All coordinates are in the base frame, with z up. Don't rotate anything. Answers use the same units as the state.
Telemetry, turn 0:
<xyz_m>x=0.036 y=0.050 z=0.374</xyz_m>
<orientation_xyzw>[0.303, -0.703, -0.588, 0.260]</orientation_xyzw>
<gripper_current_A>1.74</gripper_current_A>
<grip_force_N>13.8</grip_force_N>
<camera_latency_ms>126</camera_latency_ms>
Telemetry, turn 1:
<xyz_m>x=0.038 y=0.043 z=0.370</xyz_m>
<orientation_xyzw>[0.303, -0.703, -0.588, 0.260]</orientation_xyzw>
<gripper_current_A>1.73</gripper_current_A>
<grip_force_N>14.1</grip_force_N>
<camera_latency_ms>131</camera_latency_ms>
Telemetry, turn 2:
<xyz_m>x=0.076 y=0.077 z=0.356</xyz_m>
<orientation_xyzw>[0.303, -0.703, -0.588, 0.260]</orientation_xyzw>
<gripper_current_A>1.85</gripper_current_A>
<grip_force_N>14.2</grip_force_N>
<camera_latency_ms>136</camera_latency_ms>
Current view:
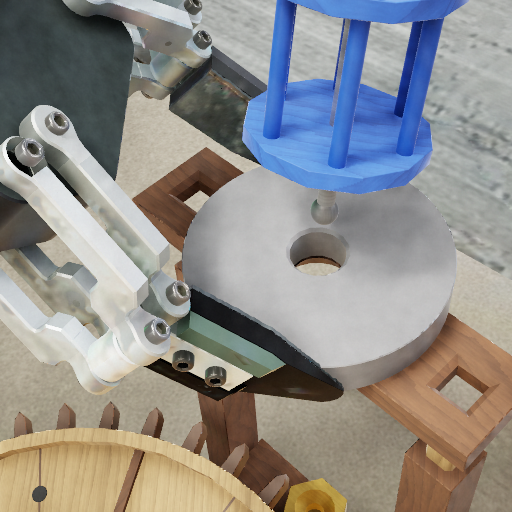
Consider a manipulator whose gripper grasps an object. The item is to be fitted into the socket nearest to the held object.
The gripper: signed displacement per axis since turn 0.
x=0.040 y=0.027 z=-0.018
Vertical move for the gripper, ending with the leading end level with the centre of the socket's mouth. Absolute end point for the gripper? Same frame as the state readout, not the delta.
x=0.076 y=0.077 z=0.345
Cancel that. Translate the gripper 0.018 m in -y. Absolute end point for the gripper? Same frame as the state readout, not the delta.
x=0.076 y=0.059 z=0.356
